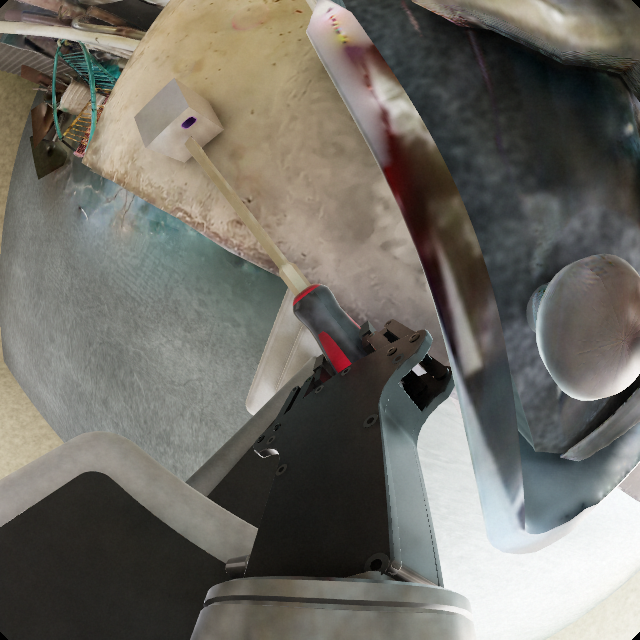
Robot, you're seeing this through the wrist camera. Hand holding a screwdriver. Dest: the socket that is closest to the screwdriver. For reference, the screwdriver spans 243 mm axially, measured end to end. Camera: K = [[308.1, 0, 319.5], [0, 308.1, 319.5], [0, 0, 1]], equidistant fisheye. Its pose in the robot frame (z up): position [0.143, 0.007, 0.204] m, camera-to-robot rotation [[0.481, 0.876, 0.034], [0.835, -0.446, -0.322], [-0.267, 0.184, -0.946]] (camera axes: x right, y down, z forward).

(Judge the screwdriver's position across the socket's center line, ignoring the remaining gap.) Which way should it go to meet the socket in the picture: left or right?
Right
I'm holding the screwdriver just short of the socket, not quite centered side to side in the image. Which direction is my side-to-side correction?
Rightward.
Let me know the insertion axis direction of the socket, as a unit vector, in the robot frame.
[-1.00, 0.00, 0.00]
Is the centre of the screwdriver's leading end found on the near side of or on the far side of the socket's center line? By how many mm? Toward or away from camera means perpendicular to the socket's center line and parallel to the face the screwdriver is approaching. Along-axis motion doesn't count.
1 mm to the far side
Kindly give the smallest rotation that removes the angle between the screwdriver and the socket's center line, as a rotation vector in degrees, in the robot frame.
[0, -2, -8]
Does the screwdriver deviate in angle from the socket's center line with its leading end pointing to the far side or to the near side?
far side
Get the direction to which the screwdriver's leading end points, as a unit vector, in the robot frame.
[-0.99, -0.15, 0.03]
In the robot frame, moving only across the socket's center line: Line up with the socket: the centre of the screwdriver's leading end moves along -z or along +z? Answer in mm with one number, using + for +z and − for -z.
-2
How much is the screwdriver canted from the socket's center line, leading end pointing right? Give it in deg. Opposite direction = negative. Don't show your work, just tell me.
-8
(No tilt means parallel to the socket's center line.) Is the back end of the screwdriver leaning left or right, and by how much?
Right, 8°
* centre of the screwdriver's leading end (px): (187, 140)
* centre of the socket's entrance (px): (188, 122)
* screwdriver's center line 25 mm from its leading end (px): (203, 160)
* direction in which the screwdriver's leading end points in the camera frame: [-0.61, -0.80, -0.01]
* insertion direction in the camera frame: [-0.48, -0.88, -0.03]
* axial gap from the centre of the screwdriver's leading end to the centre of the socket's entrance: 14 mm
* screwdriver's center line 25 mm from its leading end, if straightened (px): (199, 164)
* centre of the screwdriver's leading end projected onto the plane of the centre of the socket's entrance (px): (181, 127)
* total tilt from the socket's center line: 9 deg
